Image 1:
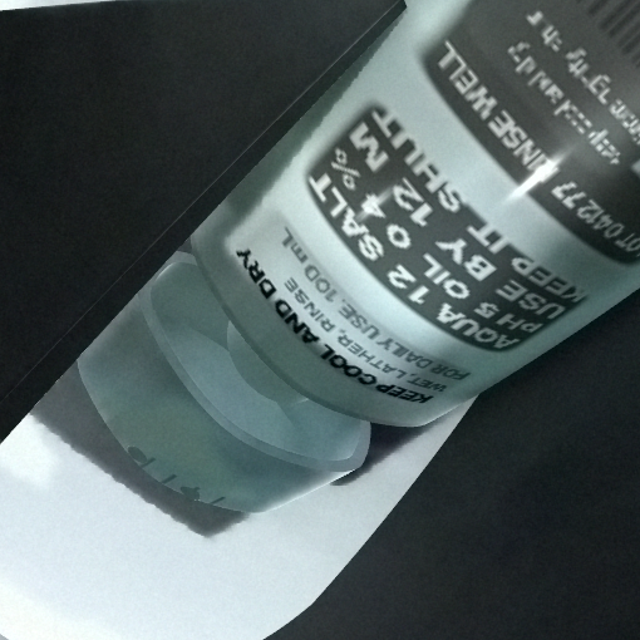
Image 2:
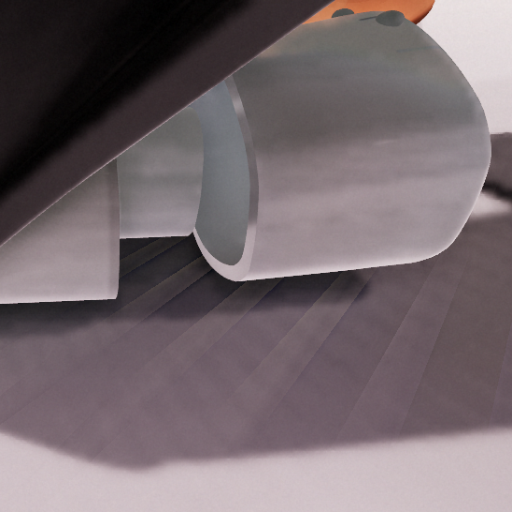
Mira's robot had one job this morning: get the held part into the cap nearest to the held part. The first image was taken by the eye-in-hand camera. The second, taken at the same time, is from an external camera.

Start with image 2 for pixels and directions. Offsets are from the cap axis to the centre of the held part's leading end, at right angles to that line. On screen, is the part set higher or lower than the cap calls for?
lower
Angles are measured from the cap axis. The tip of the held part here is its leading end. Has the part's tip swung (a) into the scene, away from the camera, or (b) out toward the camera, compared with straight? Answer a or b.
a
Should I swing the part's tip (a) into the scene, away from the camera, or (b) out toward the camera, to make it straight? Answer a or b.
b
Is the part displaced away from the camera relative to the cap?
Yes
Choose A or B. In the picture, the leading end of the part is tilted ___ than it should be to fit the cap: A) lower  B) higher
A
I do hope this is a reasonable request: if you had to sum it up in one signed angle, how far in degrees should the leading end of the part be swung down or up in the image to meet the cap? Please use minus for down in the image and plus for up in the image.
+5°
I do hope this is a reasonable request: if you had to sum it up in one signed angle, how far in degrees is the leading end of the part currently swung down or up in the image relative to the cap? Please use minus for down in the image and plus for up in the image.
-5°
